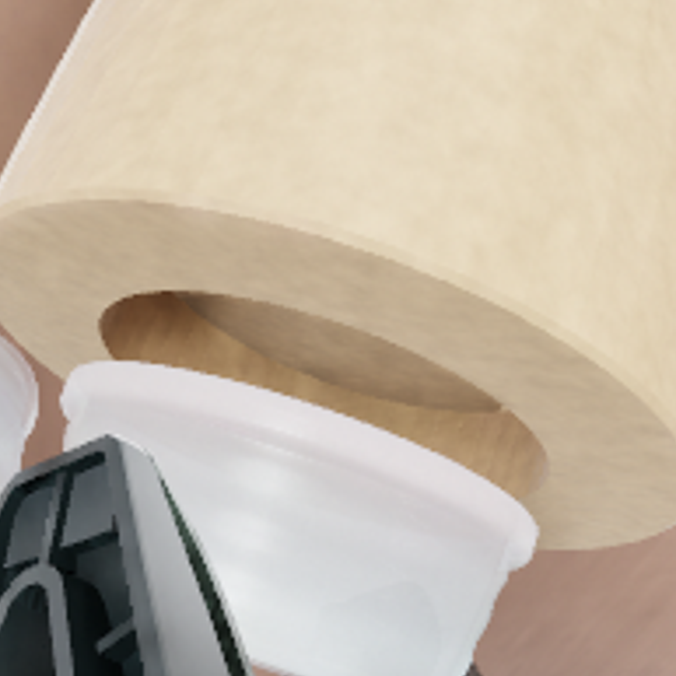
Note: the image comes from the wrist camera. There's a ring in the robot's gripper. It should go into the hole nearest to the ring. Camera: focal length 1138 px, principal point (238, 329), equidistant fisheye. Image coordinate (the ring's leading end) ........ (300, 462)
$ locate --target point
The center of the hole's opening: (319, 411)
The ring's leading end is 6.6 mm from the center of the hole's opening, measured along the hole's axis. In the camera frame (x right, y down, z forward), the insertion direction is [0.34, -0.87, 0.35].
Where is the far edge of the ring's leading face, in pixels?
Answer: (287, 499)
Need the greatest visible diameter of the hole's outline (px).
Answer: 475 px
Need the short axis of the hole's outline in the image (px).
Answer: 152 px
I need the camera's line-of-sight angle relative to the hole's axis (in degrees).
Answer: 72°
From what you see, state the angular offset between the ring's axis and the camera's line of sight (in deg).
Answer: 79°
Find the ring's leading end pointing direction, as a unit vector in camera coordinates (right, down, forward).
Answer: [0.33, -0.90, 0.28]
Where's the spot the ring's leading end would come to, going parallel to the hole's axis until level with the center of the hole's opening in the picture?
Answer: (324, 397)
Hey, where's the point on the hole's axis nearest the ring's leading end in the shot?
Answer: (296, 474)
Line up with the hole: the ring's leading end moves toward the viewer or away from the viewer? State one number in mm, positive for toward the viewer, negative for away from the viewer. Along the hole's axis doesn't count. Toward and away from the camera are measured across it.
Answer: -4.6
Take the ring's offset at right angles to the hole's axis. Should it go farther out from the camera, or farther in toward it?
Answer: Farther out from the camera, 4.6 mm.
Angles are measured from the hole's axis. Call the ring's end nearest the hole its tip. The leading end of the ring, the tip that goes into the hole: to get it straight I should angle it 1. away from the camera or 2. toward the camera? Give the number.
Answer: 1
